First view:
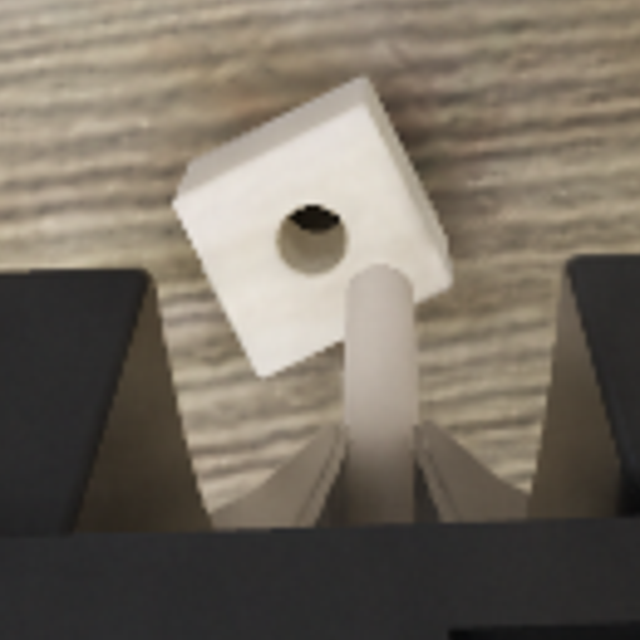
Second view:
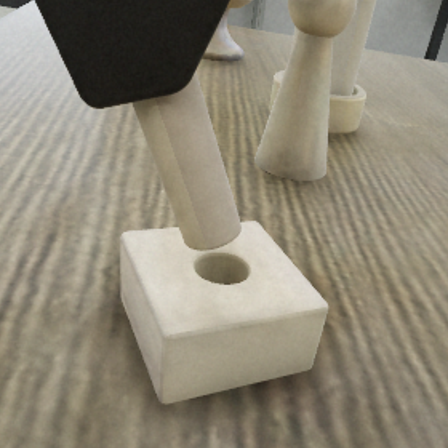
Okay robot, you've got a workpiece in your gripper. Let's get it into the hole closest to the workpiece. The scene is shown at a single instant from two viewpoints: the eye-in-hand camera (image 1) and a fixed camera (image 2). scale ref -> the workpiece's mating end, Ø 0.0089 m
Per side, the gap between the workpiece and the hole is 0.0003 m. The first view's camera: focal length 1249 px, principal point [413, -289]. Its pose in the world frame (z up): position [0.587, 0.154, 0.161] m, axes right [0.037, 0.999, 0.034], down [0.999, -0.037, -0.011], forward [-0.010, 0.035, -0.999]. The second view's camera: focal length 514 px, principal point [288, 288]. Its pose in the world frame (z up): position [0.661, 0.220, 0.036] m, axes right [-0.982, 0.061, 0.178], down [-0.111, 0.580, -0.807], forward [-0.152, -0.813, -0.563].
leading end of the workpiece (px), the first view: [379, 288]
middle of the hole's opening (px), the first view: [312, 241]
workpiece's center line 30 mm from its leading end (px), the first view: [379, 506]
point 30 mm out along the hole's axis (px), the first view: [300, 348]
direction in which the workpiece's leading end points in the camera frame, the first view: [-0.02, -0.36, 0.93]
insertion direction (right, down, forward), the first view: [-0.03, 0.01, 1.00]
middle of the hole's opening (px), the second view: [222, 266]
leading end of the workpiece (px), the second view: [213, 236]
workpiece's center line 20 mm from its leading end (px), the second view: [170, 101]
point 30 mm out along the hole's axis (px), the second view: [244, 93]
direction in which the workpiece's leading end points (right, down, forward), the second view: [0.20, 0.80, 0.56]
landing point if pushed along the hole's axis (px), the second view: [207, 295]
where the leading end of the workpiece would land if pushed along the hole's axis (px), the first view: [379, 252]
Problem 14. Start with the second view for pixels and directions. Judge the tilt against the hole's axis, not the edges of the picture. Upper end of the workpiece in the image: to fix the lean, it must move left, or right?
right
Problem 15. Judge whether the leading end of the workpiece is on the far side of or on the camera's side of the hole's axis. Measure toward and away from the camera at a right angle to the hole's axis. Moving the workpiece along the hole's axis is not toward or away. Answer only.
camera's side
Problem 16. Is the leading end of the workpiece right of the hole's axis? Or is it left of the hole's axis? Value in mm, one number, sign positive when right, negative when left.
-1.9
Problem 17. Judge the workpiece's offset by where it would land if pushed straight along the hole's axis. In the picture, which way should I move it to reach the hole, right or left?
right
